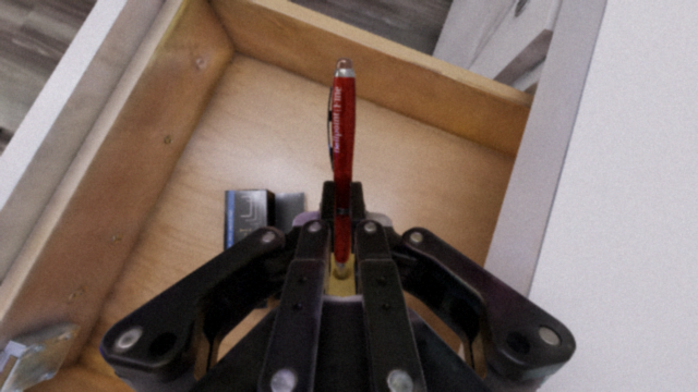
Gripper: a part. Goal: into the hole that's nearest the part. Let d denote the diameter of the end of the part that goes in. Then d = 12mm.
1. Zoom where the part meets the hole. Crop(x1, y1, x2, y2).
crop(300, 200, 410, 310)
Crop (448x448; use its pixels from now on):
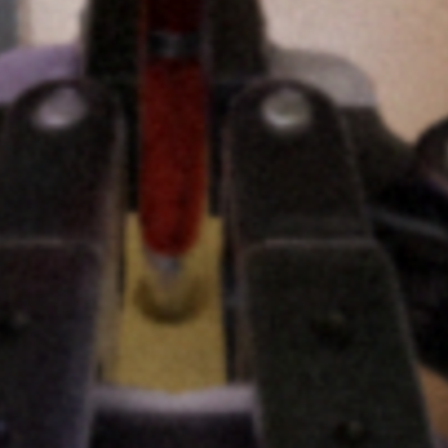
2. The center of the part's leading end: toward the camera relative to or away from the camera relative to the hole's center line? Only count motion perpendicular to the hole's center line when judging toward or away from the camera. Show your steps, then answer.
Leading end at [169, 305], hole at [170, 296]
Gap along the axis ≈ 1.2 mm
Pushed straight in, it lands at [169, 310]
Its miss has a component of 14.1 px toward the camera
Scale that way ≈ 4.2 px/mm
Offset = 14.1 / 4.2 = 3.4 mm
So: Toward
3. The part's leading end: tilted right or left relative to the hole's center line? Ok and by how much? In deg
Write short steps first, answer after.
Leading end at [169, 305]
50 mm back along its center line: [172, 54]
If it were straight, that would be at [176, 57]
The difference has a component of 4.3 px left
At about 6.61 px/mm, that's 4.3 / 6.61 = 0.7 mm
Its tail end leans asin(0.7 / 50) = 1° that way, so its leading end points right
So: 1 degree right
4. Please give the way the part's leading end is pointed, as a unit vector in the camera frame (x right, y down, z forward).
[-0.02, 0.90, 0.43]
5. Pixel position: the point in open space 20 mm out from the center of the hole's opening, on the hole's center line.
[173, 207]
